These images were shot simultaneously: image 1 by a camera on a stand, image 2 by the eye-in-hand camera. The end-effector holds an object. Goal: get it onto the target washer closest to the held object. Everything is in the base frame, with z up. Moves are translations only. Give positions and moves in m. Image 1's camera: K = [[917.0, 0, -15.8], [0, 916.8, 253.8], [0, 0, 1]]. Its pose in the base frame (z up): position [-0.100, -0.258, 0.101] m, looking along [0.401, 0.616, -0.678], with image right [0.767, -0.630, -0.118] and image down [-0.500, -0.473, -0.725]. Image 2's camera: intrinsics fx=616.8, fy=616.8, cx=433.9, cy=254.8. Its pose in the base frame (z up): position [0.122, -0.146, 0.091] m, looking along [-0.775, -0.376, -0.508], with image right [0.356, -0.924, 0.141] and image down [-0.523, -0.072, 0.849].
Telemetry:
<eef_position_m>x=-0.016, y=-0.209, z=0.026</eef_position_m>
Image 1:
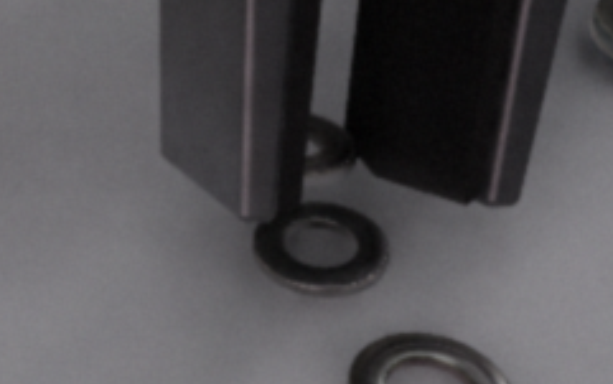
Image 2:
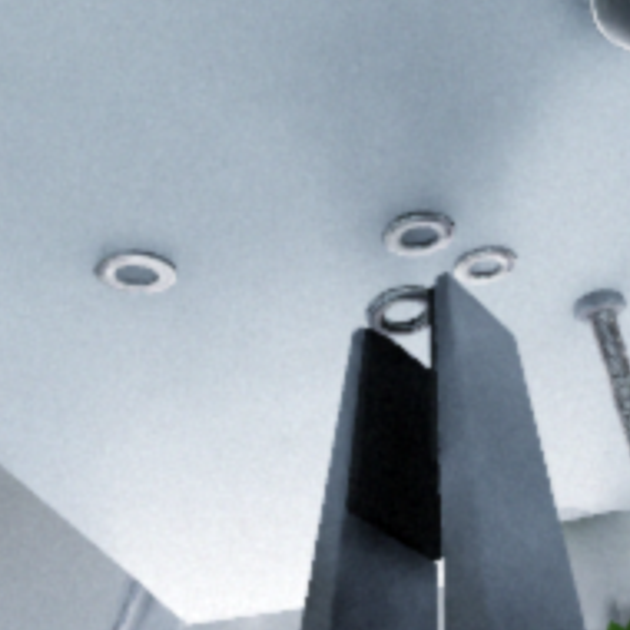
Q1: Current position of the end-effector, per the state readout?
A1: x=-0.016, y=-0.209, z=0.026
